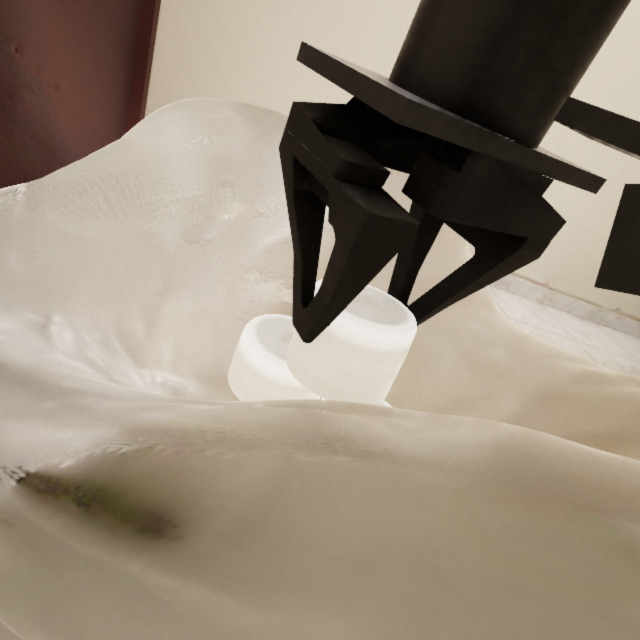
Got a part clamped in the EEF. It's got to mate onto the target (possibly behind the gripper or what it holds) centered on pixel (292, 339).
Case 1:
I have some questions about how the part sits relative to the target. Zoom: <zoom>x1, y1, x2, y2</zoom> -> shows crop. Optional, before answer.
<zoom>170, 220, 510, 560</zoom>
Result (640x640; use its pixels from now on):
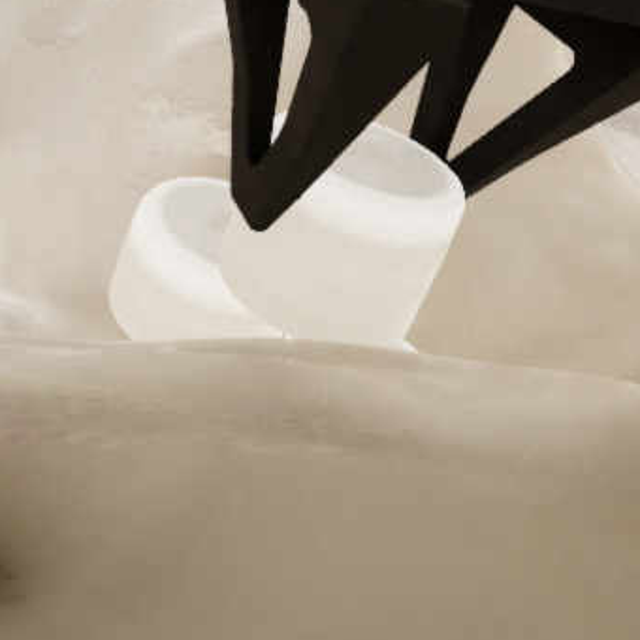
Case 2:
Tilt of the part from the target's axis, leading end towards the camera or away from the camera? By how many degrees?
towards, 3°
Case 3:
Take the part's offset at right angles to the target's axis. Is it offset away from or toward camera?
Toward
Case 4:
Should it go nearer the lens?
No
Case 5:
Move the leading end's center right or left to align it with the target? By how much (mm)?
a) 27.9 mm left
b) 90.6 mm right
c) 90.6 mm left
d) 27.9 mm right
a
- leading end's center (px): (315, 283)
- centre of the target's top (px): (230, 224)
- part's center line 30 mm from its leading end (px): (355, 186)
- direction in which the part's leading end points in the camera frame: [-0.31, 0.85, 0.43]
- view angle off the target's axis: 58°
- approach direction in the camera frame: [-0.35, 0.81, 0.48]
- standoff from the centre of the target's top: 3.0 mm
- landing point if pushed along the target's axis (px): (311, 291)
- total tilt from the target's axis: 4°
